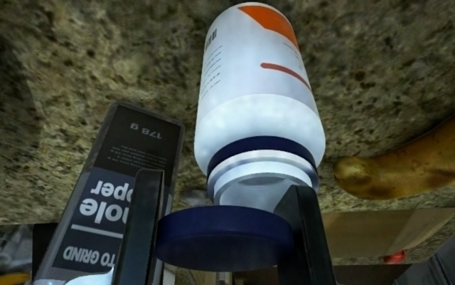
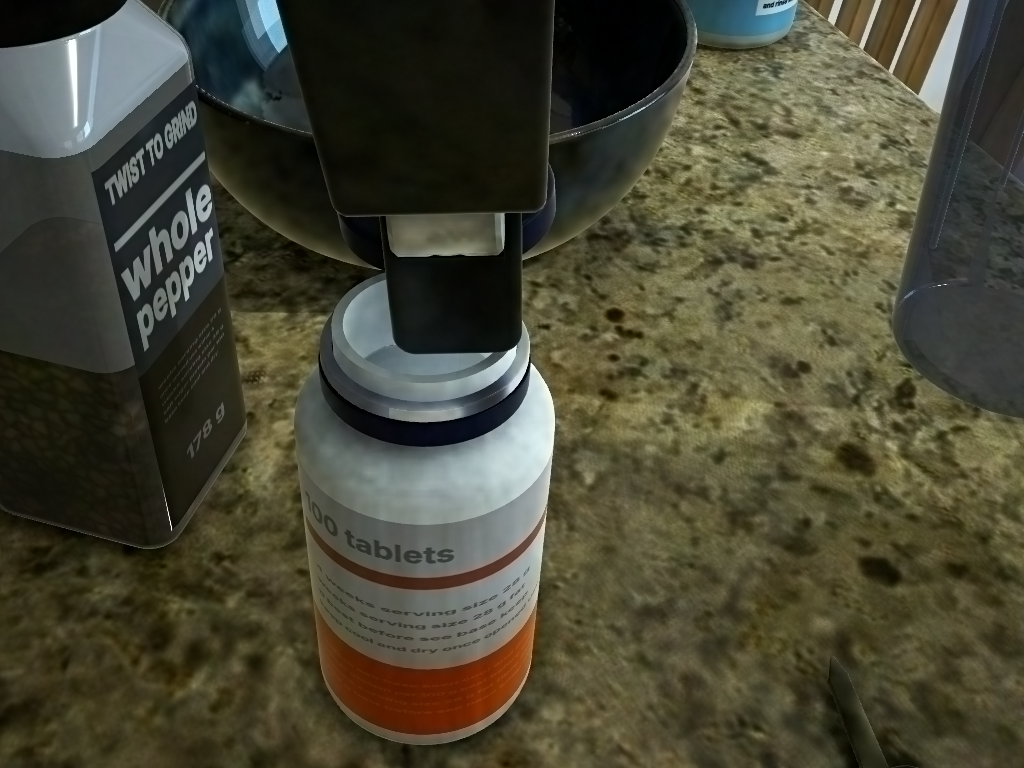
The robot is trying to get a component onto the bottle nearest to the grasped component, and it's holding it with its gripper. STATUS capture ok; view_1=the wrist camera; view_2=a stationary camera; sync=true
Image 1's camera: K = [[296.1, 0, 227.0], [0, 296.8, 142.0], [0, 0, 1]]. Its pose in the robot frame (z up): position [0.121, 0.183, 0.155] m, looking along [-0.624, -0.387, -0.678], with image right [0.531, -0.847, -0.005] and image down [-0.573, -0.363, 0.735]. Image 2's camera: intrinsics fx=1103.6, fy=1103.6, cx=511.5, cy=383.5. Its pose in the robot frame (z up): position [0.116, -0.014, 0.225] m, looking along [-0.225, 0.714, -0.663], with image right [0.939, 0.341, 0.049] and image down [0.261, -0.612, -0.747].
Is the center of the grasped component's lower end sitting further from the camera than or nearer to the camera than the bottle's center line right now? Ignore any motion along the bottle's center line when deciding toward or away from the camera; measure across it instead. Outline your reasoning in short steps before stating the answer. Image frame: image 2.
Image 2: leading end at [448, 213], bottle at [425, 321]
Image 1: leading end at [223, 232], bottle at [263, 202]
Let g be the gap along the axis, d the offset away from image 2's camera, and s the offset to the right in image 2
s ≈ 4.0 mm
In image 2 it looks 19.4 mm out along the axis: 0.78 g + 0.62 d - 0.01 s = 19.4
In image 1 it looks -12.1 mm across the axis (right is positive): -0.96 d + 0.29 s = -12.1
Solving: g = 13.9 mm, d = 13.8 mm
So: further
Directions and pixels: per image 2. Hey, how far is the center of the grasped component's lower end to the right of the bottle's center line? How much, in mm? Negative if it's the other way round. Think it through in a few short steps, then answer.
Leading end at [448, 213], bottle at [425, 321]
Gap along the axis ≈ 13.8 mm
Pushed straight on, it lands at [447, 275]
Its miss has a component of 22.1 px to the right
Scale that way ≈ 5.49 px/mm
Offset = 22.1 / 5.49 = 4.0 mm
So: 4.0
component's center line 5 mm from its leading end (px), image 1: [223, 250]
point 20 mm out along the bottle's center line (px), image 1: [268, 263]
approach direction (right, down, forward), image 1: [0.01, -0.73, 0.68]
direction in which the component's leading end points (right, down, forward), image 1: [0.00, -0.81, 0.59]
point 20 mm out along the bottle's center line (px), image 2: [424, 226]
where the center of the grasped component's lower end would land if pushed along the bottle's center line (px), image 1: [223, 191]
